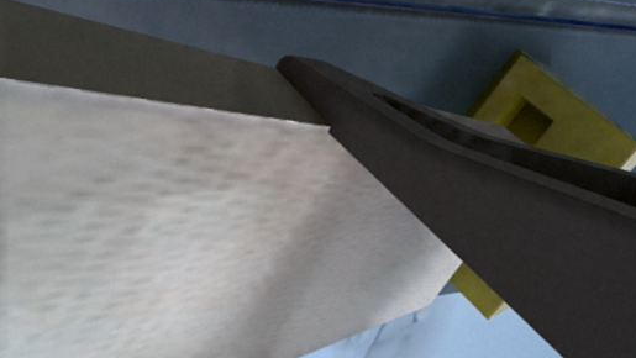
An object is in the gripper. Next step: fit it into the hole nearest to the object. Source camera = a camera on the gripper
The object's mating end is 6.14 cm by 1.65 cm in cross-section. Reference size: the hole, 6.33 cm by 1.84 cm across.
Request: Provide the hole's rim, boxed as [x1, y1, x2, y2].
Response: [421, 91, 554, 244]

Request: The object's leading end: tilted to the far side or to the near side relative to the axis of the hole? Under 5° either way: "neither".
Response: neither

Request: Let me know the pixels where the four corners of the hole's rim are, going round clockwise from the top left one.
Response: [517, 91], [554, 120], [453, 244], [421, 213]

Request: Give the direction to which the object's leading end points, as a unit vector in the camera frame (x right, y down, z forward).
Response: [0.48, 0.06, 0.87]

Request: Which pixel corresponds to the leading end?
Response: [465, 217]

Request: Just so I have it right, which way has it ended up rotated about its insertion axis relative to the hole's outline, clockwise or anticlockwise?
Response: Anticlockwise

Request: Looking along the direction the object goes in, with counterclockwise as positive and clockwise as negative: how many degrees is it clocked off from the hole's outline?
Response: 2°

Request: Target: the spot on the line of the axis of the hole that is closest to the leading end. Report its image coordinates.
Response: [440, 167]

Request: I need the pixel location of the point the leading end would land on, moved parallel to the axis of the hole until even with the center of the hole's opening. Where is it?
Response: [506, 211]

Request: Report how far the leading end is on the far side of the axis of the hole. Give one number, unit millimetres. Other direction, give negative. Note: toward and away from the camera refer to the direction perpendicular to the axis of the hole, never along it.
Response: -8.1
